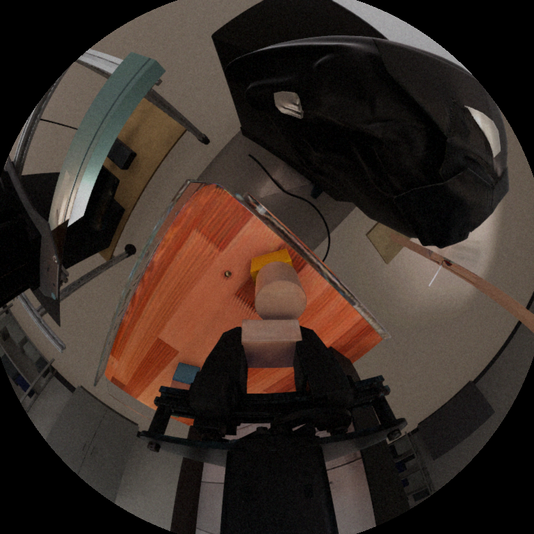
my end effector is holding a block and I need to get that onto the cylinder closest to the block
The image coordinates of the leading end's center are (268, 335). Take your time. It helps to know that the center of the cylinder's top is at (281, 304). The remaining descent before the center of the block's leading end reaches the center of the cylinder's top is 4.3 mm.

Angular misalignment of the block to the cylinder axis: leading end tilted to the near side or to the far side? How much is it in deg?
near side, 12 degrees

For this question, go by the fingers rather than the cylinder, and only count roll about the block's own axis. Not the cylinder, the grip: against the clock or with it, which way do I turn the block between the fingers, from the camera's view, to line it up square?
against

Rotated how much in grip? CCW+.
-6°

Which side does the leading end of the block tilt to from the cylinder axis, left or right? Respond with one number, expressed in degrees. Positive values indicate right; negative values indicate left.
0

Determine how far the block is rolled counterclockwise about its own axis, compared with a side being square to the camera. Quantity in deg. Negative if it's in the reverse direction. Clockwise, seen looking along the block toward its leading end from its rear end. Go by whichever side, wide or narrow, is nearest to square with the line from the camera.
-6

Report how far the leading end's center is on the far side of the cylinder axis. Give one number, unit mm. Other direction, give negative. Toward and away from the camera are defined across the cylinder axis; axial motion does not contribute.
18

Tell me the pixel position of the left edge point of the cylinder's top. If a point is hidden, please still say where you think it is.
(254, 307)

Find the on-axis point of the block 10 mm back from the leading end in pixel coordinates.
(269, 349)

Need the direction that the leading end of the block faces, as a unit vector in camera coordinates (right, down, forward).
[-0.05, -0.55, 0.83]

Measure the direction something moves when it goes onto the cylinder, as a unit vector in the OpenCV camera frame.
[-0.03, -0.36, 0.93]

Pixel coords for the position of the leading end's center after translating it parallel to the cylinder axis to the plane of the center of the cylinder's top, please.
(268, 330)

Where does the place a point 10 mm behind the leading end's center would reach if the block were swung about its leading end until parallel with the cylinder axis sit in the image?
(269, 347)
